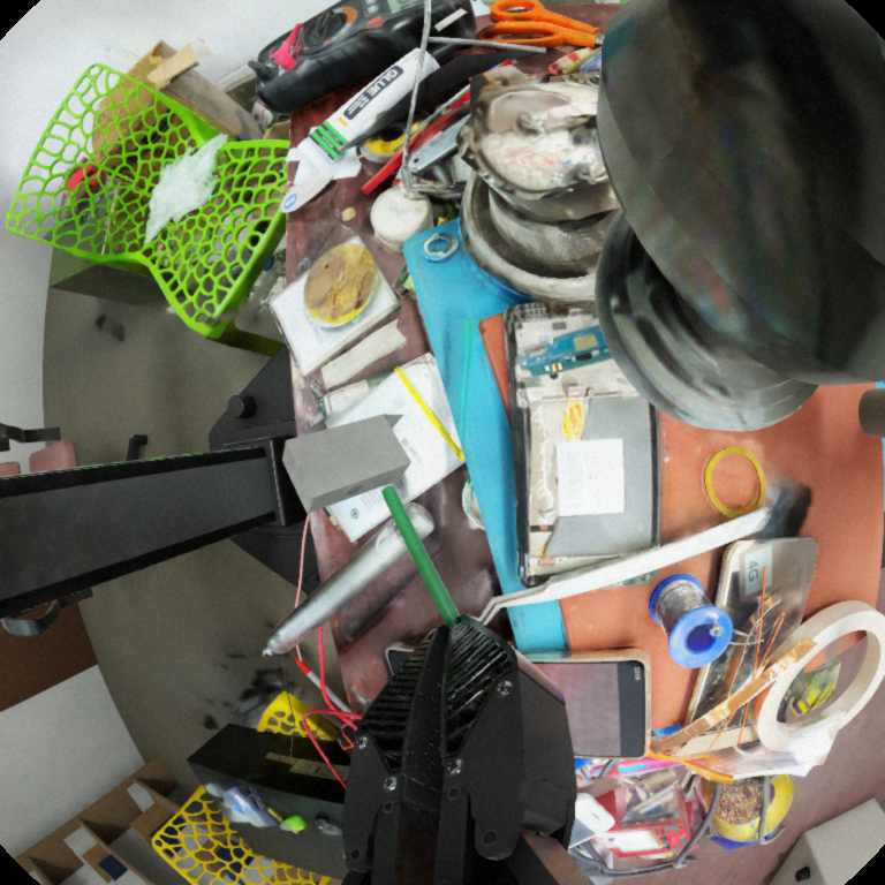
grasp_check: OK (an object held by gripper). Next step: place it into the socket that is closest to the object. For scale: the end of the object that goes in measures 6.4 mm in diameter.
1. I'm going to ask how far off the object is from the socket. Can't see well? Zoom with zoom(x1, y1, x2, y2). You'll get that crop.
zoom(320, 440, 440, 560)
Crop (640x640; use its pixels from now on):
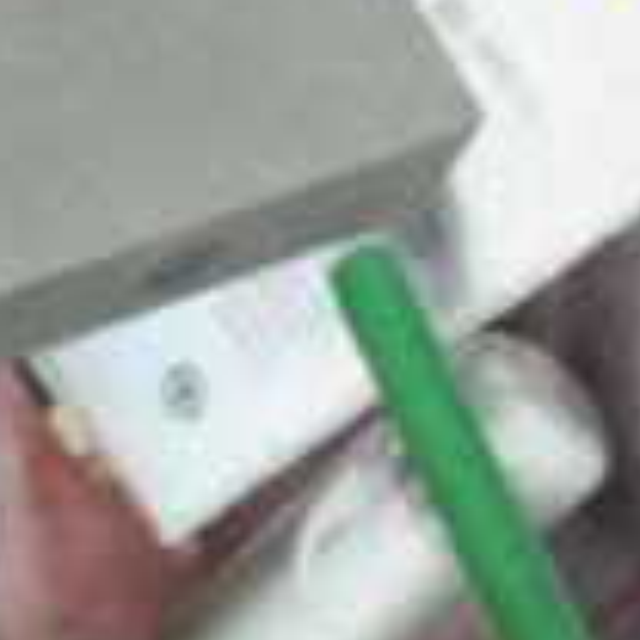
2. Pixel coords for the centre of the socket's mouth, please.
(187, 263)
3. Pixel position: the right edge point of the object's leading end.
(392, 247)
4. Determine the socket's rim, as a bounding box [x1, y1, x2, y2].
[145, 237, 228, 289]
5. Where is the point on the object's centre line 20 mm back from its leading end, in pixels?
(456, 463)
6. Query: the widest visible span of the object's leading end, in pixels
75 px
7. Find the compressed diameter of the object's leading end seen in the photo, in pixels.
33 px
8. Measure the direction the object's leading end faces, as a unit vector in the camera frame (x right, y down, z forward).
[-0.45, -0.76, 0.47]
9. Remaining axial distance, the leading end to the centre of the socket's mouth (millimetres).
7.9 mm
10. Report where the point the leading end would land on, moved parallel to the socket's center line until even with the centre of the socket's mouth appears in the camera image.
(314, 186)
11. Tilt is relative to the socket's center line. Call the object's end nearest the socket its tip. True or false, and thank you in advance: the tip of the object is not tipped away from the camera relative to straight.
False
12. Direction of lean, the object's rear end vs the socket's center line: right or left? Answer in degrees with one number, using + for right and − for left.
-4.2
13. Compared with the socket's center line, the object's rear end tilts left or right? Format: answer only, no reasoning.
left
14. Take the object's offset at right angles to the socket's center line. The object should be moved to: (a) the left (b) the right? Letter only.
a
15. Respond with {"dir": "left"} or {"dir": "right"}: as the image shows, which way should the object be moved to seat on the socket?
{"dir": "left"}
